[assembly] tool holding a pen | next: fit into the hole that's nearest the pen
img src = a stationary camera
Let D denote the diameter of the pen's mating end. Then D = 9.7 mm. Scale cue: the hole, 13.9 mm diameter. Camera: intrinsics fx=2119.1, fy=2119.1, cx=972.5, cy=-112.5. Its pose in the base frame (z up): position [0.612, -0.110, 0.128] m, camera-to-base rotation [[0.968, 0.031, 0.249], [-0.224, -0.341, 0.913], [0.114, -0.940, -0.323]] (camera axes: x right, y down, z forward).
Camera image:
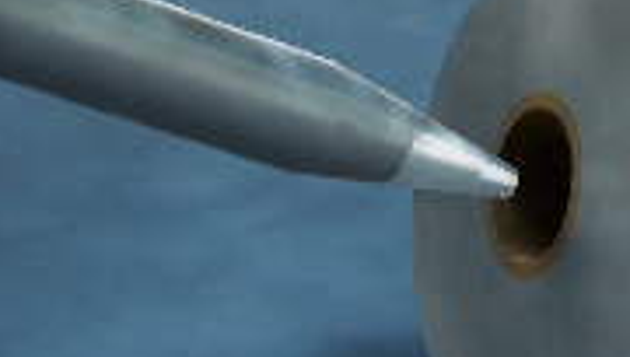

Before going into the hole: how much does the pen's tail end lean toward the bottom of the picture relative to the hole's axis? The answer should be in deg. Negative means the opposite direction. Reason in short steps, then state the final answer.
Leading end at [508, 182]
30 mm back along its center line: [205, 81]
If it were straight, that would be at [177, 154]
The difference has a component of 74.6 px toward the top of the picture
At about 12.59 px/mm, that's 74.6 / 12.59 = 5.9 mm
Its tail end leans asin(5.9 / 30) = 11° that way, so its leading end points toward the bottom of the picture
Answer: -11

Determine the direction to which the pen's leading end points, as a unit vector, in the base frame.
[0.82, 0.32, -0.47]

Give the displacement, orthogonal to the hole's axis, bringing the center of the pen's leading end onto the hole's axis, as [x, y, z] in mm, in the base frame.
[-0.1, 0.2, 0.0]

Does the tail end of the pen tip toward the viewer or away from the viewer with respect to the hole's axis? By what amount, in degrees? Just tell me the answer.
toward, 4°

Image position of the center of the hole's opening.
[531, 184]

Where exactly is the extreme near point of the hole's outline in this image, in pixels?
[571, 187]

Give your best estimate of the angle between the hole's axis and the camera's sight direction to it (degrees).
60°

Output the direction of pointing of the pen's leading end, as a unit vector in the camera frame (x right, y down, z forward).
[0.67, 0.36, 0.65]

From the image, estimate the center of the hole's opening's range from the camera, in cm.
19.7 cm

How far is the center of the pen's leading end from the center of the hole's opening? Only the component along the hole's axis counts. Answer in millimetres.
2.4 mm

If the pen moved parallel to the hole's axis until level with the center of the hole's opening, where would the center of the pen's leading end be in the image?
[532, 184]

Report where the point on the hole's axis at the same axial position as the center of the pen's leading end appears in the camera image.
[507, 182]
